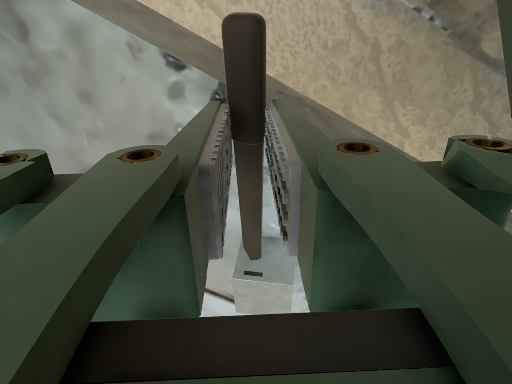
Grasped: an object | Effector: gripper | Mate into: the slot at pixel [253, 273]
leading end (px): (252, 259)
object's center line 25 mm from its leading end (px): (251, 228)
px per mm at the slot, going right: 1.6
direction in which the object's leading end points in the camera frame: [0.02, 0.78, 0.63]
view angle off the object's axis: 38.8°
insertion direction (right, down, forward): [0.02, 0.77, 0.64]
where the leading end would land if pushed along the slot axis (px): (253, 287)

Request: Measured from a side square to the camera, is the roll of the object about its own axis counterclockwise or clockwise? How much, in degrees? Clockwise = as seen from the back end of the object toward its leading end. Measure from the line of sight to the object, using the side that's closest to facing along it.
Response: 21.3° clockwise

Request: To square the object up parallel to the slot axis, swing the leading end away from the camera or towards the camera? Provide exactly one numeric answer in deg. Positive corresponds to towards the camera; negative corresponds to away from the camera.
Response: -1.0

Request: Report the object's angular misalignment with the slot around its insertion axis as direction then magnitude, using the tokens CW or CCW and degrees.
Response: CW 10.8

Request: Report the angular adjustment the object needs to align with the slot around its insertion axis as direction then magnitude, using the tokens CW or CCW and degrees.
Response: CCW 10.8

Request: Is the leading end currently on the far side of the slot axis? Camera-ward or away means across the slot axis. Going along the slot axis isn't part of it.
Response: no

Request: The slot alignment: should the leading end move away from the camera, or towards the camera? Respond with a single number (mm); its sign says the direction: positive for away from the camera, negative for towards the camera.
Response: 10.0

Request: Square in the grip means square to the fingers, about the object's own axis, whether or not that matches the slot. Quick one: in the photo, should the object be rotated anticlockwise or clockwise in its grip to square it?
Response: It should be rotated anticlockwise in its grip.

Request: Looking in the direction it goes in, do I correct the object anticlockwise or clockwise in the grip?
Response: anticlockwise
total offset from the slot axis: 10.0 mm
